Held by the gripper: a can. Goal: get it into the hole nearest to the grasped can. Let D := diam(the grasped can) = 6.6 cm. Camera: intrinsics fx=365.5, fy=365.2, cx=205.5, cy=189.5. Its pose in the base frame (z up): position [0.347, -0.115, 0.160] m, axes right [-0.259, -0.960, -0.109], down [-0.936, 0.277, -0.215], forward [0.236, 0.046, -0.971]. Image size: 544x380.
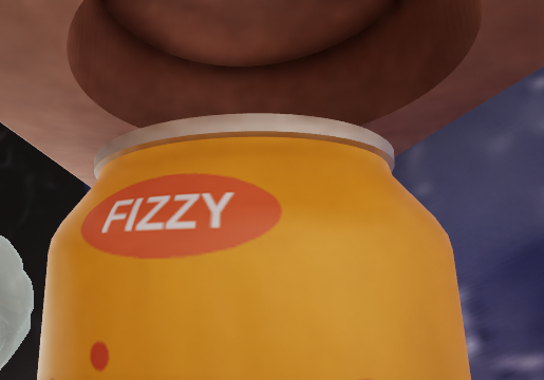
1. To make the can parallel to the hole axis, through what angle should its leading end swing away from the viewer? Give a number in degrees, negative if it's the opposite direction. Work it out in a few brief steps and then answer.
If it were straight, the can would be seen about 74° from end-on
It's seen about 75° from end-on
Its back end leans 75 - 74 = 1° away from the viewer, so its leading end points toward the viewer
Answer: +1
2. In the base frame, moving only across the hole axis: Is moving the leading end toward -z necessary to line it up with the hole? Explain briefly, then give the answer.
Move to the right ≈ 4.2 mm, along [-0.26, -0.97, 0.01]
Move away from the viewer ≈ -5.7 mm, along [0.00, -0.01, -1.00]
z: 4.2 × 0.01 + -5.7 × -1.0 = 5.7 mm
Answer: No
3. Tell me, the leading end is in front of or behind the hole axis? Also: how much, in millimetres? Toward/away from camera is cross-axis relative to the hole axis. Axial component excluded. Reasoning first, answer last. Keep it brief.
Leading end at [238, 169], hole at [258, 84]
Gap along the axis ≈ 14.9 mm
Pushed straight in, it lands at [237, 99]
Its miss has a component of 13.9 px away from the viewer
Scale that way ≈ 2.41 px/mm
Offset = 13.9 / 2.41 = 5.8 mm
Answer: 5.8 mm behind
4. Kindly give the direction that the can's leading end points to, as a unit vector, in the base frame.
[0.97, -0.26, 0.01]
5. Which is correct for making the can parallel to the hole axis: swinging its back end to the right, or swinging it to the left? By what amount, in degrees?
0 deg
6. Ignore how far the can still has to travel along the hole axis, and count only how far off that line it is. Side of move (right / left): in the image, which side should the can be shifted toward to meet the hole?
Right
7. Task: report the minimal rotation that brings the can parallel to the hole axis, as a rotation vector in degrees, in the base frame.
[0, 0, 0]
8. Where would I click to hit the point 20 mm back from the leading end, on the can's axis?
[241, 274]
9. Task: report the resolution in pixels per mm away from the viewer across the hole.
2.6
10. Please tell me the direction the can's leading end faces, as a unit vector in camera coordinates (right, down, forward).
[0.00, -0.98, 0.21]
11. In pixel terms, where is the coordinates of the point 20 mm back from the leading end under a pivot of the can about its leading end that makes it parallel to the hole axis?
[241, 274]
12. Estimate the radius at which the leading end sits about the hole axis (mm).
7.1
